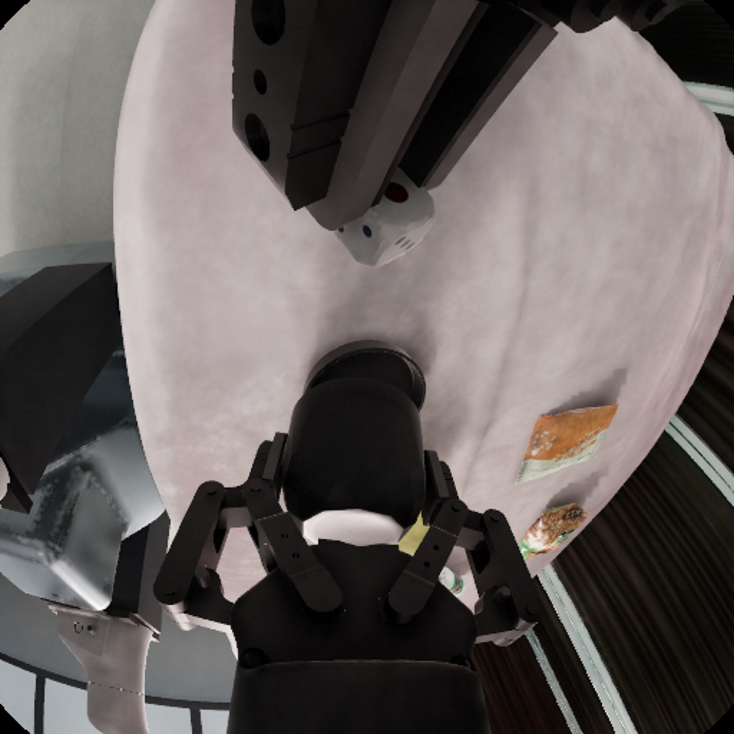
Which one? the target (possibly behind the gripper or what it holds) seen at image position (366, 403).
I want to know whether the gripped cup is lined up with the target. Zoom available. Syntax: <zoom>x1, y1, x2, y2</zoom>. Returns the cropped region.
<zoom>190, 330, 530, 670</zoom>
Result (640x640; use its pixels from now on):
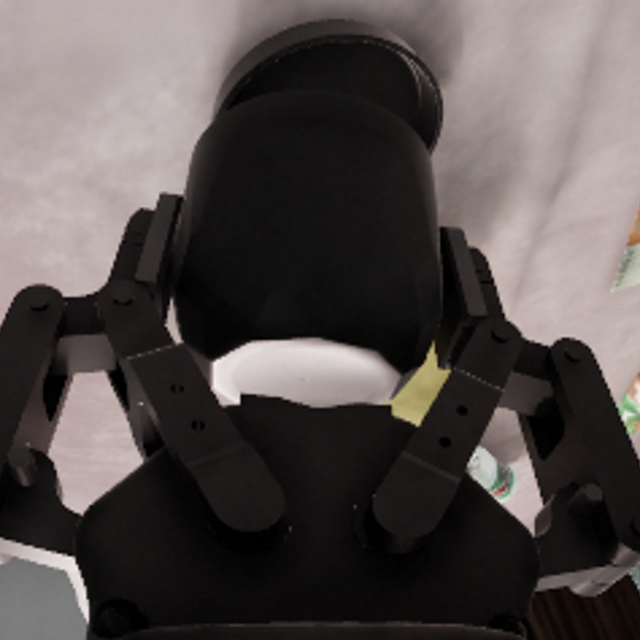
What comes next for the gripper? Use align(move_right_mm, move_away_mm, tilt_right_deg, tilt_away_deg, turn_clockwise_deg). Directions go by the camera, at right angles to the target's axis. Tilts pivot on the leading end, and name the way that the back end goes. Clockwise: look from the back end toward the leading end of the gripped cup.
align(11.2, 6.8, 14, 1, 0)
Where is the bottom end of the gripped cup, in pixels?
[310, 185]
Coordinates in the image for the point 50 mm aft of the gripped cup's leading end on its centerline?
[306, 323]
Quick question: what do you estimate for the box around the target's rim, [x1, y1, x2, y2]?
[218, 40, 437, 219]
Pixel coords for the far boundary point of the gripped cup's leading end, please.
[338, 257]
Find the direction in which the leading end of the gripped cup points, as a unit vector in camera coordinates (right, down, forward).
[0.00, -0.59, 0.81]
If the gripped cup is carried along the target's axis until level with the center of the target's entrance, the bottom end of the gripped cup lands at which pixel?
[295, 135]
